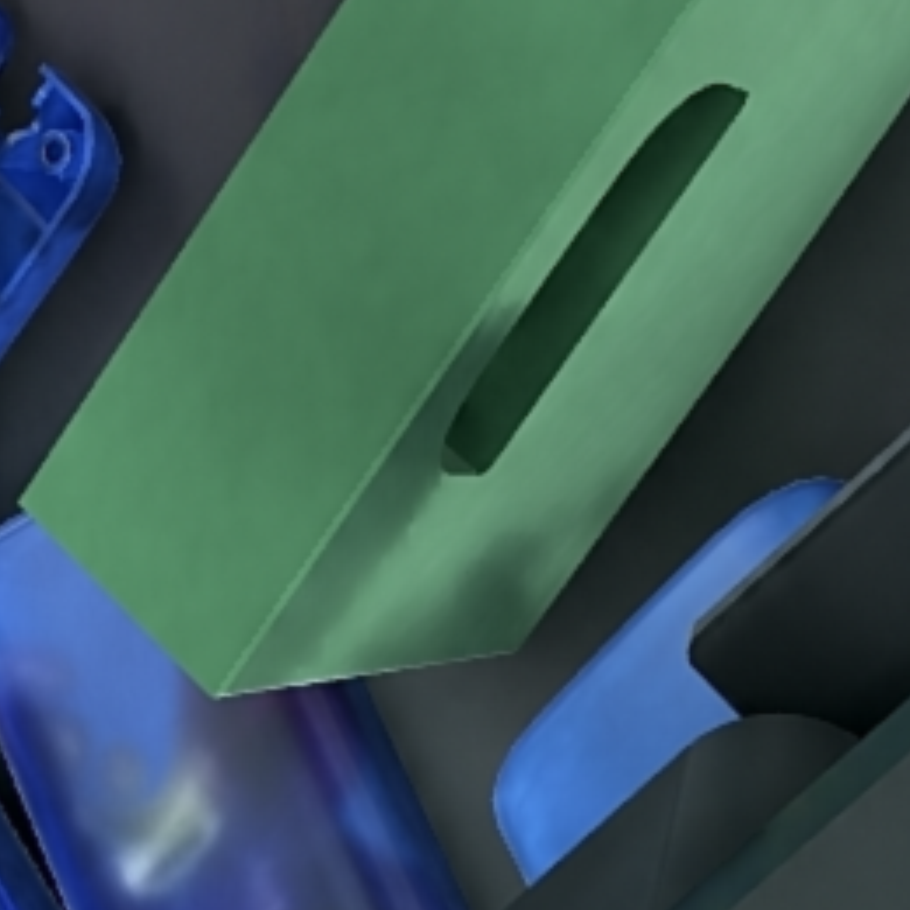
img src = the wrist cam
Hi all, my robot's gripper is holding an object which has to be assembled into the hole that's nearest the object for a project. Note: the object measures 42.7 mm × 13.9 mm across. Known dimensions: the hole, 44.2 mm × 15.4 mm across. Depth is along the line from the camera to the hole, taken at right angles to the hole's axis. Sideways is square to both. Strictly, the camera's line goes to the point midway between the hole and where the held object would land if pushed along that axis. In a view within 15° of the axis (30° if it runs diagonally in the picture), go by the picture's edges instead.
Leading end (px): (660, 639)
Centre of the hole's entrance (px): (582, 282)
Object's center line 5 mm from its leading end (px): (686, 682)
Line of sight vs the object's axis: 54°
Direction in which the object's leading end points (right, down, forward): [-0.36, -0.58, 0.73]
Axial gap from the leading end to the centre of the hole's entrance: 2.8 cm
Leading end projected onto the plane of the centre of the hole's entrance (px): (428, 434)
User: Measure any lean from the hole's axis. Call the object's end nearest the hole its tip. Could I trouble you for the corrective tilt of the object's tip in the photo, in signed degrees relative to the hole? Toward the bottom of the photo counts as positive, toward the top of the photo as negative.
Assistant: +13°
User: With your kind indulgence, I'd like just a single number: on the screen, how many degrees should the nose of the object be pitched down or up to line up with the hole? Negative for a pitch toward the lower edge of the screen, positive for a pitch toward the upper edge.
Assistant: -13°
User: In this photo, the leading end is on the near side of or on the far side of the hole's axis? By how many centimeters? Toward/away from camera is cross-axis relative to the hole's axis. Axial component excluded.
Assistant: 0.5 cm to the near side
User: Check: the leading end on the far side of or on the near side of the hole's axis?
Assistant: Near side
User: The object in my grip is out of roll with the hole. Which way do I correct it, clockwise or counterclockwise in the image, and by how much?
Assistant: Counterclockwise, by 2°.
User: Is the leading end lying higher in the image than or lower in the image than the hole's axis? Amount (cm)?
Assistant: 1.9 cm lower
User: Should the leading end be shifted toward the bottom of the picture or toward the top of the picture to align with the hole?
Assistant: Up
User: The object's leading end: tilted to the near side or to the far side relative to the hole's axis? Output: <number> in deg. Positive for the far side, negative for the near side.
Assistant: 23
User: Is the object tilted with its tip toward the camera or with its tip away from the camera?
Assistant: It's tilted 23° with its tip away from the camera.
